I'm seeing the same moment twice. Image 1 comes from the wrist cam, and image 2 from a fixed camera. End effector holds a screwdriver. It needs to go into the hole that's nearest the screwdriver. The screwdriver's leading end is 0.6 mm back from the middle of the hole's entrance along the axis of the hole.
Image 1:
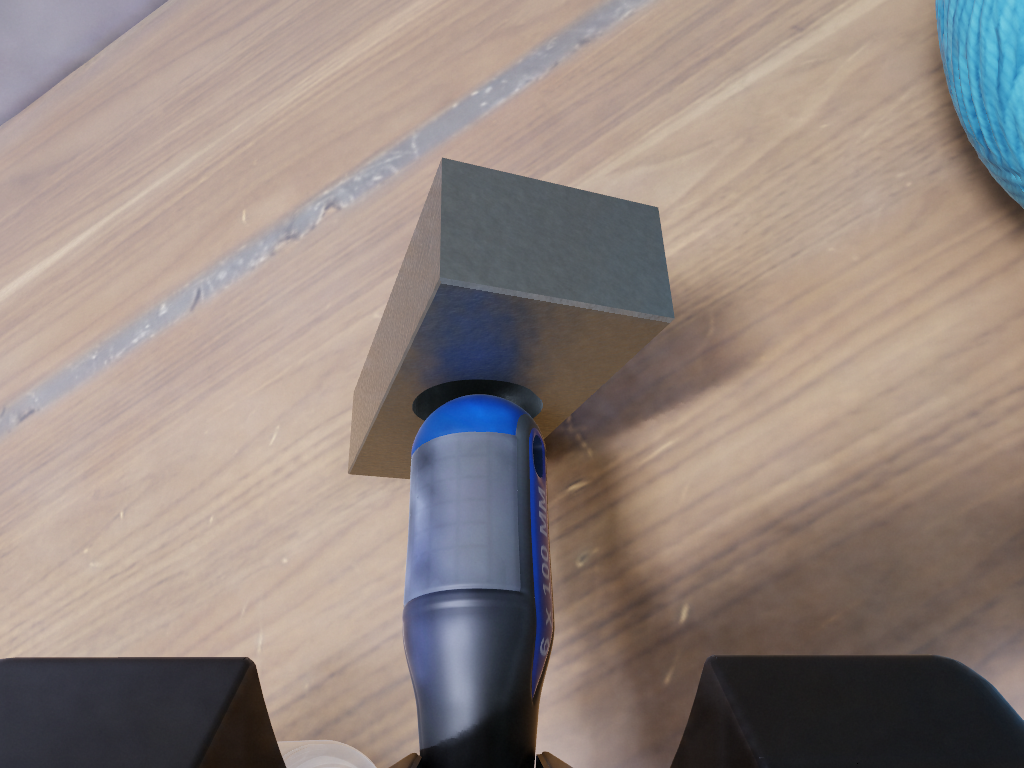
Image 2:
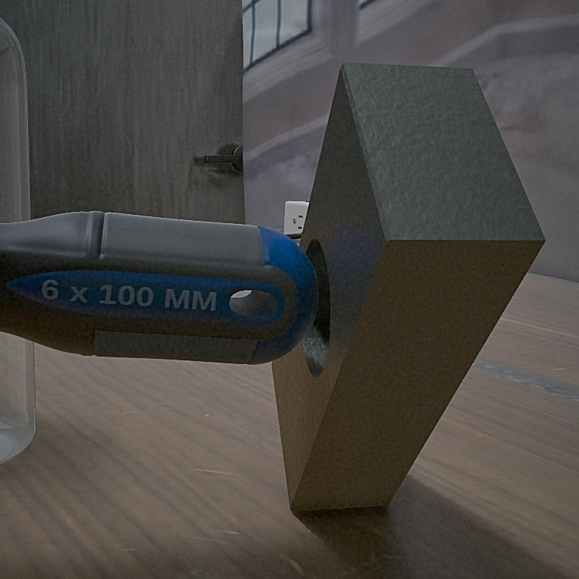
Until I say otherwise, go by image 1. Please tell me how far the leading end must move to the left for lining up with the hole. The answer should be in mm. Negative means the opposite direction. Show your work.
Leading end at (478, 405), hole at (477, 407)
Gap along the axis ≈ 0.6 mm
Pushed straight in, it lands at (478, 403)
Its miss has a component of 1.1 px to the right
Scale that way ≈ 3.77 px/mm
Offset = 1.1 / 3.77 = 0.3 mm
So: 0.3
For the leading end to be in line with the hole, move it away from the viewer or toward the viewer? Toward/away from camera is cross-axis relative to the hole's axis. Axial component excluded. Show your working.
Image 1: leading end at (478, 405), hole at (477, 407)
Image 2: leading end at (313, 299), hole at (314, 308)
Let g be the gap along the axis, d the offset away from image 1's camera, and s the offset to the right in image 1
s ≈ 0.3 mm
In image 1 it looks -0.6 mm out along the axis: 0.92 g + 0.4 d = -0.6
In image 2 it looks -2.1 mm across the axis (down is positive): 0.81 d + 0.58 s = -2.1
Solving: g = 0.6 mm, d = -2.8 mm
So: away
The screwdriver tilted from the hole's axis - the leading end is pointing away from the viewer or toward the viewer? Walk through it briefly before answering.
Leading end at (478, 405)
50 mm back along its center line: (479, 598)
If it were straight, that would be at (480, 602)
The difference has a component of 3.1 px toward the viewer
At about 0.69 px/mm, that's 3.1 / 0.69 = 4.5 mm
Its back end leans asin(4.5 / 50) = 5° that way, so its leading end points away from the viewer
So: away
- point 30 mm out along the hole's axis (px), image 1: (478, 518)
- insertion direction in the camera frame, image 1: [-0.03, -0.90, 0.43]
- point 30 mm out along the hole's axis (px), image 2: (194, 309)
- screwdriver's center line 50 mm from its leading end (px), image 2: (108, 285)
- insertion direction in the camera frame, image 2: [0.98, -0.01, 0.19]
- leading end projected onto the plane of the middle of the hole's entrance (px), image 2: (315, 299)
